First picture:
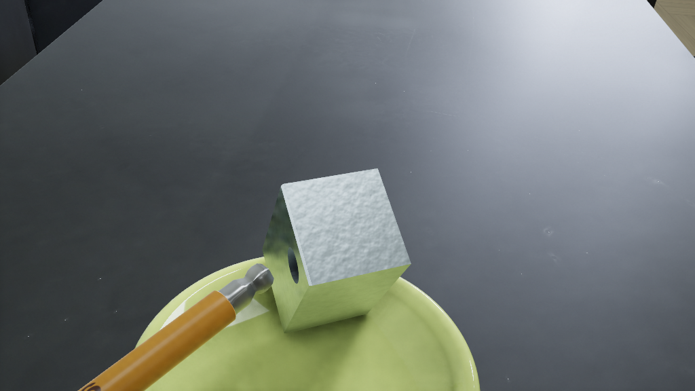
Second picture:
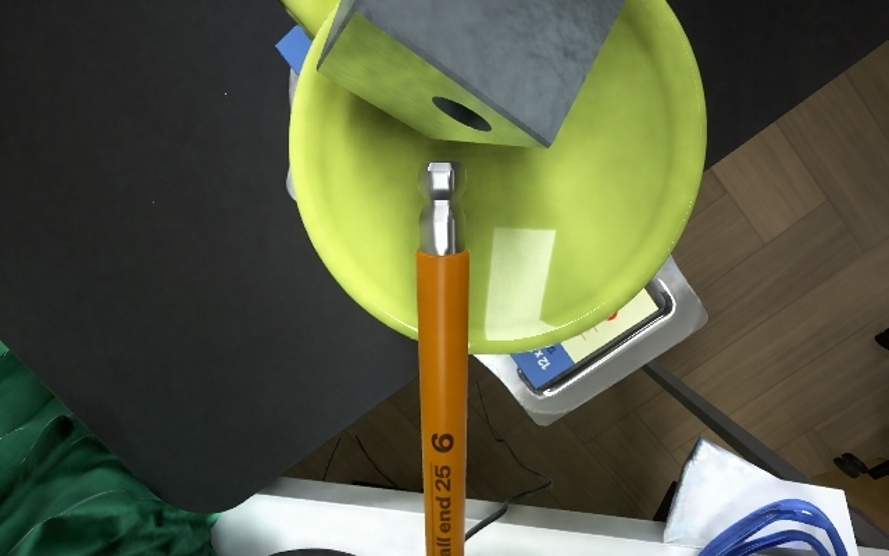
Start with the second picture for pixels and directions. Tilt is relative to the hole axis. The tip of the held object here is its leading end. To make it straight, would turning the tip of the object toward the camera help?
No

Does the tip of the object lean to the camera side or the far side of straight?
It leans to the camera side, by 6.7°.

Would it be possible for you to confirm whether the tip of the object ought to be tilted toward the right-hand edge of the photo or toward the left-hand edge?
It ought to be tilted toward the right-hand edge.

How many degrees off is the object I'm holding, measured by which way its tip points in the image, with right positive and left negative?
-25.9°

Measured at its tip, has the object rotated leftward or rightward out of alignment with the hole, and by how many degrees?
Leftward, 25.9°
